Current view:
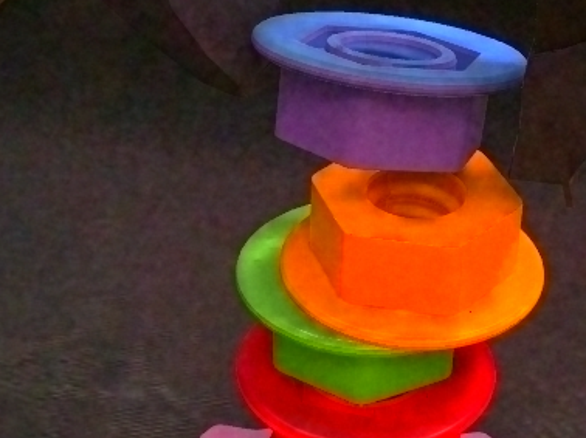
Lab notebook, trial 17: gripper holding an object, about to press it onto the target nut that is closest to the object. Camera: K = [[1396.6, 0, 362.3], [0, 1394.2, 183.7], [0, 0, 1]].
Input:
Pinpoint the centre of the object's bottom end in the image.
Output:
(379, 140)
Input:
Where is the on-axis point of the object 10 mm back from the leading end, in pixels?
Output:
(389, 64)
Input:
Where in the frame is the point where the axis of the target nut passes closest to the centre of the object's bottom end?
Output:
(418, 158)
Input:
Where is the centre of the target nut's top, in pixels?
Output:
(416, 188)
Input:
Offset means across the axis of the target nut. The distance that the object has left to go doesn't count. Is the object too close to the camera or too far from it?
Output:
Too far
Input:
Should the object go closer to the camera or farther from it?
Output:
Closer
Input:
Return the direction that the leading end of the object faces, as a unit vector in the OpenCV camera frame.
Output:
[-0.12, 0.94, 0.32]
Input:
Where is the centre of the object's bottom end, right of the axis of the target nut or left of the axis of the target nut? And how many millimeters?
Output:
5.0 mm left
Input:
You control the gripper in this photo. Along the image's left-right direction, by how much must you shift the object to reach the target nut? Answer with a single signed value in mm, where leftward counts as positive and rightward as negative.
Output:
-5.0 mm
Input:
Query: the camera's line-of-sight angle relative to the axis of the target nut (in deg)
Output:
58.3
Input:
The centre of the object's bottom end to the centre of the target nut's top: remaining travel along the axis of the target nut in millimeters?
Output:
4.4 mm
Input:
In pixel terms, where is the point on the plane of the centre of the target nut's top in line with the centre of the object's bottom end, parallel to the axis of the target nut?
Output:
(377, 170)
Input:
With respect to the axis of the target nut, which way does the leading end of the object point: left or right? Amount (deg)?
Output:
4.4° left
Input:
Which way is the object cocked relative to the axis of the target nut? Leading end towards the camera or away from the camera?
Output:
Towards
